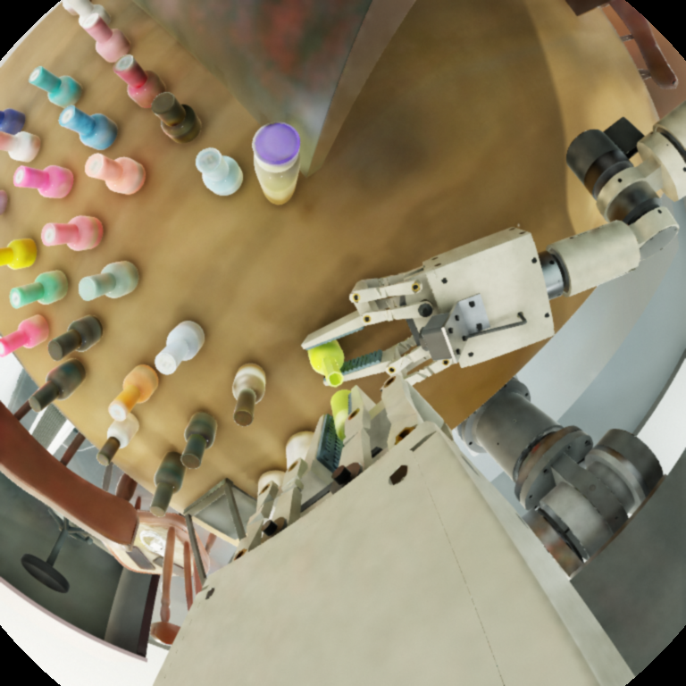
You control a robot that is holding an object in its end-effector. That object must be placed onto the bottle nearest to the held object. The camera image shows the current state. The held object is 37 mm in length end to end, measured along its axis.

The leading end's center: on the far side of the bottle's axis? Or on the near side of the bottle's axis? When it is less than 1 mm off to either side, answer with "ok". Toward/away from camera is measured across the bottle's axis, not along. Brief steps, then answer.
Leading end at (343, 401), bottle at (335, 379)
Gap along the axis ≈ 33.3 mm
Pushed straight on, it lands at (335, 378)
Its miss has a component of 0.4 px to the near side
Scale that way ≈ 1.21 px/mm
Offset = 0.4 / 1.21 = 0.3 mm
So: ok
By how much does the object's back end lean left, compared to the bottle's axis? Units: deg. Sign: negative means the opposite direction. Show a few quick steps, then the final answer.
Leading end at (343, 401)
10 mm back along its center line: (345, 408)
If it were straight, that would be at (346, 409)
The difference has a component of 0.7 px left
At about 1.65 px/mm, that's 0.7 / 1.65 = 0.4 mm
Its back end leans asin(0.4 / 10) = 2° that way, so its leading end points right
So: +2
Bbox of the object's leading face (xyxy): [330, 389, 356, 412]
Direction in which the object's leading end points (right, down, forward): [-0.12, -0.26, 0.96]
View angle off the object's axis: 27 deg
